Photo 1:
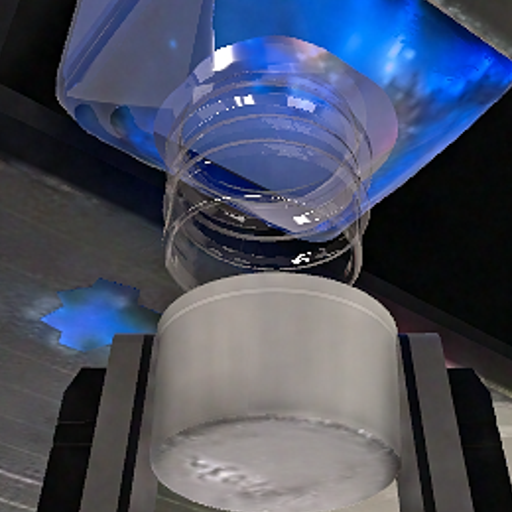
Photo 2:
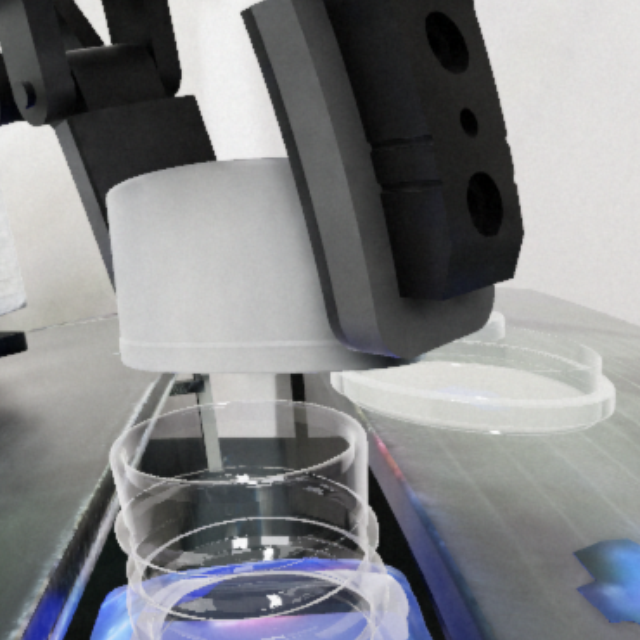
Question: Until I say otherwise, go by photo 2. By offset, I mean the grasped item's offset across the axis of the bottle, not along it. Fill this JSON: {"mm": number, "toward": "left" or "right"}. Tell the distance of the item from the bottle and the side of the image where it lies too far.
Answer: {"mm": 6.1, "toward": "right"}
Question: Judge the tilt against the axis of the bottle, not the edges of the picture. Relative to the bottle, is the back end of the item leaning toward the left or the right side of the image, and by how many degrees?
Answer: Toward the right side, 3 degrees
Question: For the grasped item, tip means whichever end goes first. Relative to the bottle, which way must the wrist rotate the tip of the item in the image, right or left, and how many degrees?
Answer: Right, 3 degrees
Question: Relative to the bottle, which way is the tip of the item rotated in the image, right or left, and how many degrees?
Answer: Left, 3 degrees
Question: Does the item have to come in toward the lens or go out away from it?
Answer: in
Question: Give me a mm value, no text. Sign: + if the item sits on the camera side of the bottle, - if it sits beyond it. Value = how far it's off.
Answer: -8.1
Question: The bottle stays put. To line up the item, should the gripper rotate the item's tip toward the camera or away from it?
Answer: Rotate the tip 3° away from the camera.
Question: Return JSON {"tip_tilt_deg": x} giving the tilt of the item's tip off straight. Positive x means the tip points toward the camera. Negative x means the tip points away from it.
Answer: {"tip_tilt_deg": 3}
